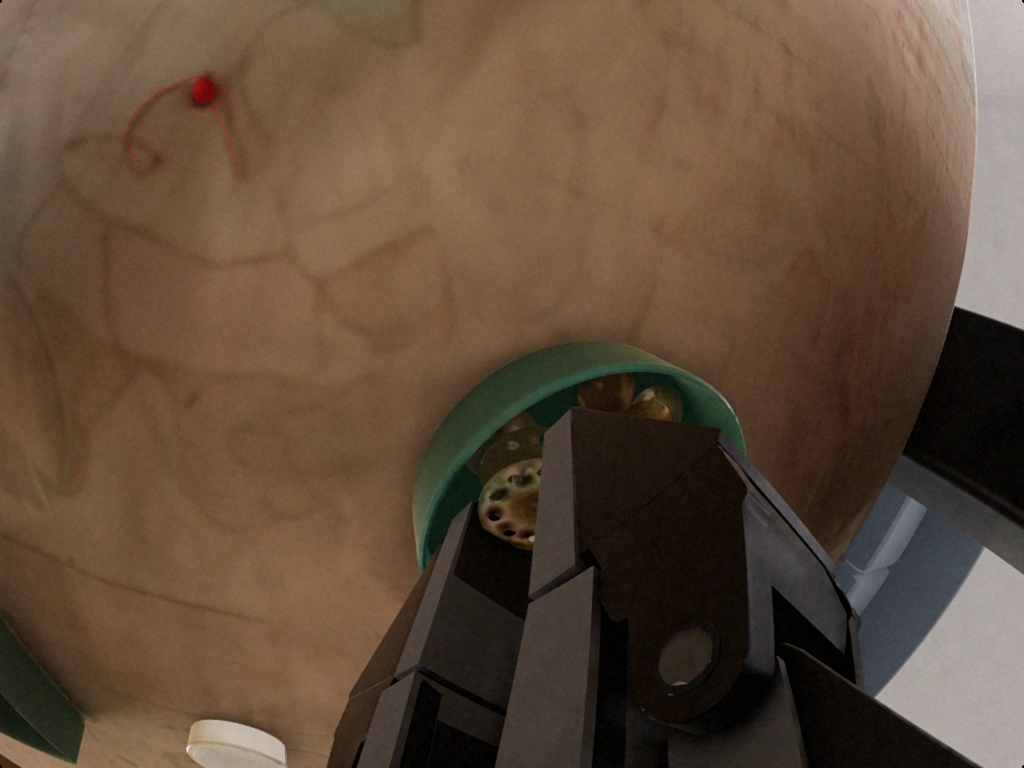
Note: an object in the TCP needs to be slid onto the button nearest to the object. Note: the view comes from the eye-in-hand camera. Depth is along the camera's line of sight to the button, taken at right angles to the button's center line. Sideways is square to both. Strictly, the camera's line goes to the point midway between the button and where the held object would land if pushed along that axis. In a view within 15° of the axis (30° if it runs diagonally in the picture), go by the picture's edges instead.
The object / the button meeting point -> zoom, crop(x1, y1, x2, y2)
crop(440, 350, 630, 540)
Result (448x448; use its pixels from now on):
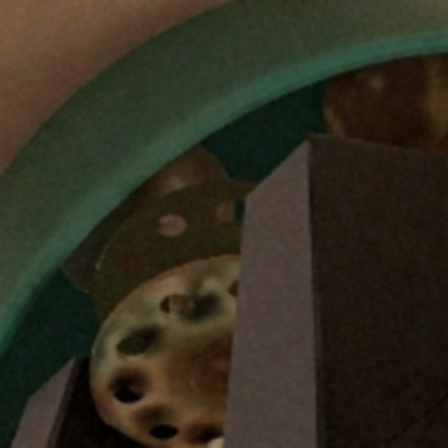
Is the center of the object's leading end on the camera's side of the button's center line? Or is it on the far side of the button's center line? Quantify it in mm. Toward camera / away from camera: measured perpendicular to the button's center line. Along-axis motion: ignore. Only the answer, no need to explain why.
0.5 mm to the camera's side
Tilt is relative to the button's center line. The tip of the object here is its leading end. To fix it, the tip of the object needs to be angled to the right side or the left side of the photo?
It needs to be angled to the left side.
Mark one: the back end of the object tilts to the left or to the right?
left
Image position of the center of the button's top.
(147, 227)
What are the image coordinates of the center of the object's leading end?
(221, 287)
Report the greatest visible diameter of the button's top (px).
193
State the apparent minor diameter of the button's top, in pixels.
162
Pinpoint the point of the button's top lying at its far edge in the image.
(189, 293)
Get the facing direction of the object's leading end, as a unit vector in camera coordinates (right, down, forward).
[-0.03, -0.44, 0.90]
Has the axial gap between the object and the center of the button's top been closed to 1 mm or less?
No
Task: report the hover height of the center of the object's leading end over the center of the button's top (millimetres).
14.5
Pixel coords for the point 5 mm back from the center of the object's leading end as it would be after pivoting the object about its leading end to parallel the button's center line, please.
(243, 320)
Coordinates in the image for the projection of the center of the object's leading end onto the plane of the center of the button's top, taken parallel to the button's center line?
(168, 207)
